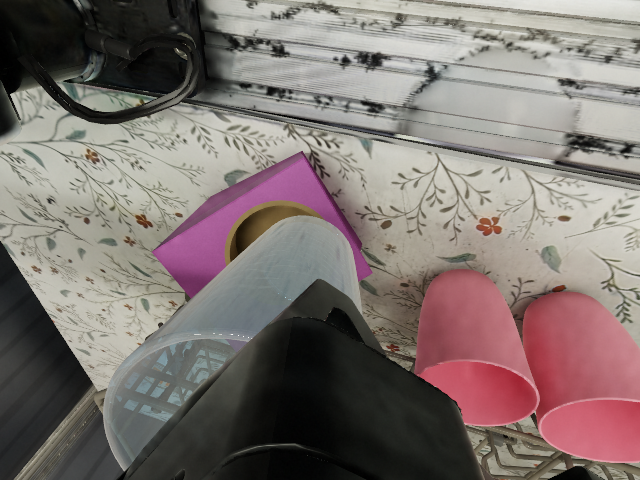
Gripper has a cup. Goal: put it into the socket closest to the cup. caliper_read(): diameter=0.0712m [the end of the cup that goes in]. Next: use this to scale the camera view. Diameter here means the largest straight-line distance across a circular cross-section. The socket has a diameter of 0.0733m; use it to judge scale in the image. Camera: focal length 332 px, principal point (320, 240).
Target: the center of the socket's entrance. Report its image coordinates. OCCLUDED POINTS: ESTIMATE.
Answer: (281, 255)
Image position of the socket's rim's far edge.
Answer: (287, 300)
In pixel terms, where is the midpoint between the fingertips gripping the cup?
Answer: (323, 302)
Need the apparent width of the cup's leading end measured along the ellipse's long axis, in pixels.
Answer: 97 px
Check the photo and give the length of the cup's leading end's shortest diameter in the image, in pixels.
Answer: 88 px
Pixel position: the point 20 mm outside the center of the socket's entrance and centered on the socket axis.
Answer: (282, 265)
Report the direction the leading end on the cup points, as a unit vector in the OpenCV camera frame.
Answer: [0.10, -0.34, 0.93]
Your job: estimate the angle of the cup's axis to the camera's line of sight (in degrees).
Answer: 25°
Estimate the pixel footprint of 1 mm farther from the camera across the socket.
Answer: 1.3
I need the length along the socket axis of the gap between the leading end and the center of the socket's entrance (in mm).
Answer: 14.9 mm
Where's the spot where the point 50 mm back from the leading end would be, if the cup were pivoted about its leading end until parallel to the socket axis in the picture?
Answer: (311, 295)
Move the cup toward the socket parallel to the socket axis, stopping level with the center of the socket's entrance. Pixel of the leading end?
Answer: (303, 254)
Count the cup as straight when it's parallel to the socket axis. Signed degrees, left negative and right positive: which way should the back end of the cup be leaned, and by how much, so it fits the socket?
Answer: +13°
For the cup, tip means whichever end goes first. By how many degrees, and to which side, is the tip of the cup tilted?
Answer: 13° to the right
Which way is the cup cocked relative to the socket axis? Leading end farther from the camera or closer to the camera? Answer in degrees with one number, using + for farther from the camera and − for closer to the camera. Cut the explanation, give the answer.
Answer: -1
